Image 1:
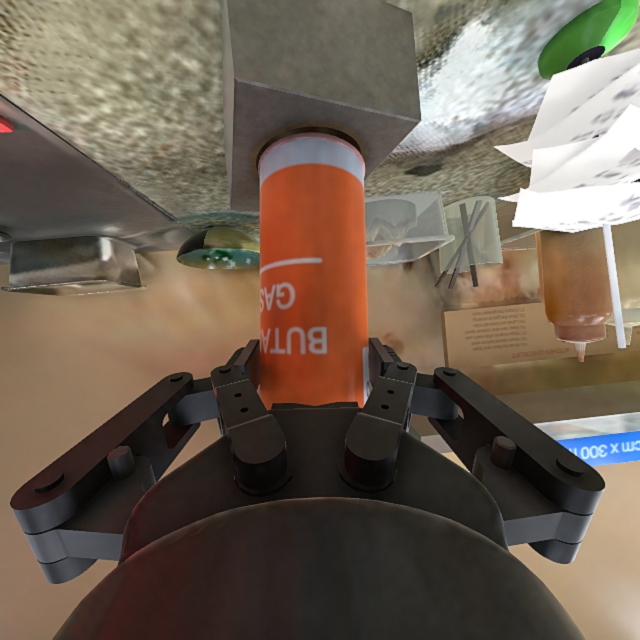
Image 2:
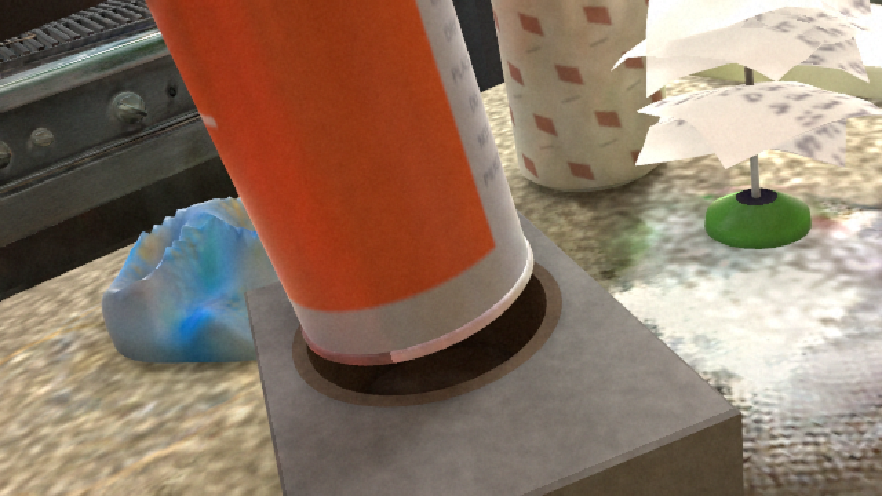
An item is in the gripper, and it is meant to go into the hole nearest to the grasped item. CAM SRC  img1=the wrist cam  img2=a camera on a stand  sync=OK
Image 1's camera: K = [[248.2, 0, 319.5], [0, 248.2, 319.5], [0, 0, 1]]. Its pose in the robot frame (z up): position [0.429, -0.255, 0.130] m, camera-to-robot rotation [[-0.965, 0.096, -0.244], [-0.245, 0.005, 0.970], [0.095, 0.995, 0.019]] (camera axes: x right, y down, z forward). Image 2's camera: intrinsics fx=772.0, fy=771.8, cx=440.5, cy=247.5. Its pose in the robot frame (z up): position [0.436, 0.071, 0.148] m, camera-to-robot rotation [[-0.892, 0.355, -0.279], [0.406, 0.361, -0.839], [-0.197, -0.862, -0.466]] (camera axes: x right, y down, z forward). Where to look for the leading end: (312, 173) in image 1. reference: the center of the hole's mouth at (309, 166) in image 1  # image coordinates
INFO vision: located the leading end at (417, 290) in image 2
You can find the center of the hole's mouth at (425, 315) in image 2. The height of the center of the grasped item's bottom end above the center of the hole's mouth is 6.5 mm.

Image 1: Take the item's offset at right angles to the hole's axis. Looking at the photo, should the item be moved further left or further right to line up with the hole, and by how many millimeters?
Further left, 1.2 mm

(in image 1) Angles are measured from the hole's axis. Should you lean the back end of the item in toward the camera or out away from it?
away

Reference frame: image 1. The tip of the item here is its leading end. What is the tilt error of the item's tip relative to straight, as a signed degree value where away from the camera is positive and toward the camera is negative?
+5°

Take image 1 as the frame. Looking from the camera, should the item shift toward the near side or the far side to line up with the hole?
Far side

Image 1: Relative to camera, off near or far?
Near

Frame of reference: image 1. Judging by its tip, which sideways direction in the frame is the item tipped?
Right

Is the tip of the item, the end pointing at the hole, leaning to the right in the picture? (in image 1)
Yes
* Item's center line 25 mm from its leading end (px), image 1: (312, 212)
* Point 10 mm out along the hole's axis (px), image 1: (310, 182)
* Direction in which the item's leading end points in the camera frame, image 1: [-0.02, -1.00, 0.06]
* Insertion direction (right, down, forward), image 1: [-0.09, -1.00, -0.02]
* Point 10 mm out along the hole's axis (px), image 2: (417, 284)
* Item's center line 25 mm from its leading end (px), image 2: (386, 210)
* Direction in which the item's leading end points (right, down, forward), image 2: [0.31, 0.84, 0.44]
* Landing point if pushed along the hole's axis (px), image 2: (422, 309)
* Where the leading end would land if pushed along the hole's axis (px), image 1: (311, 163)

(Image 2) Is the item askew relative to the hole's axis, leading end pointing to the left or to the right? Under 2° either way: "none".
Right
